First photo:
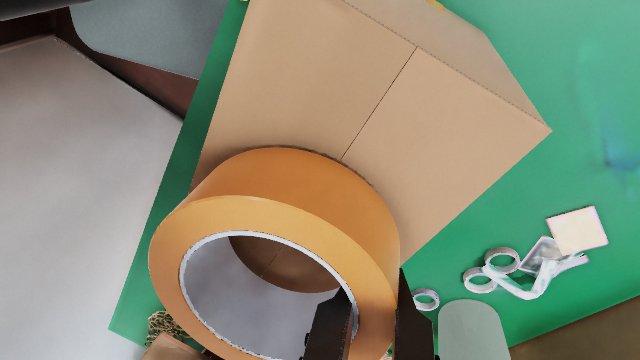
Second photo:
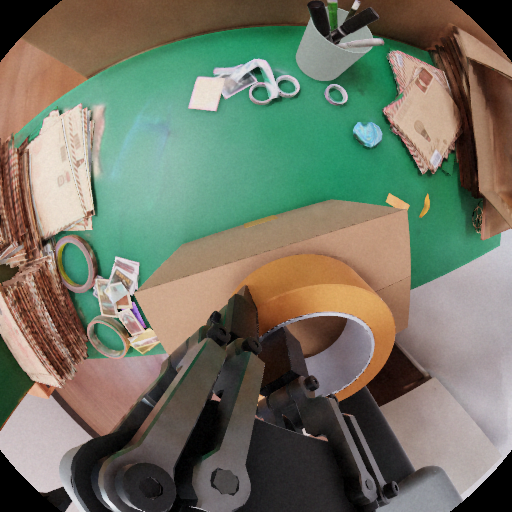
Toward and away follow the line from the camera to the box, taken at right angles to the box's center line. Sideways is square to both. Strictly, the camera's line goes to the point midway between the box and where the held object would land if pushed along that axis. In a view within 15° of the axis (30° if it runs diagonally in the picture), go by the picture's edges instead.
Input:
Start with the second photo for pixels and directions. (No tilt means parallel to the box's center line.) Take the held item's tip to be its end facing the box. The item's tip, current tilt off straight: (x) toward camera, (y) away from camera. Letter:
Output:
x
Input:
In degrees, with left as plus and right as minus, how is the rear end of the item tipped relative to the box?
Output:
+5.1°
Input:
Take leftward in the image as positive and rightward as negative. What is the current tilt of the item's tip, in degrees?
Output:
-5.1°
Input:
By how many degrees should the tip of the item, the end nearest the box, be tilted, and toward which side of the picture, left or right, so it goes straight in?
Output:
5.1° to the left
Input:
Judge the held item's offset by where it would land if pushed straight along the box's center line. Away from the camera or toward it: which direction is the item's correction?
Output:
Away from the camera.
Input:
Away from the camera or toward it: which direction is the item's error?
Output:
Toward the camera.
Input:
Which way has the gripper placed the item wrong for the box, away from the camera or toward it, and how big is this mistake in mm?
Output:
Toward the camera, 2.3 mm.
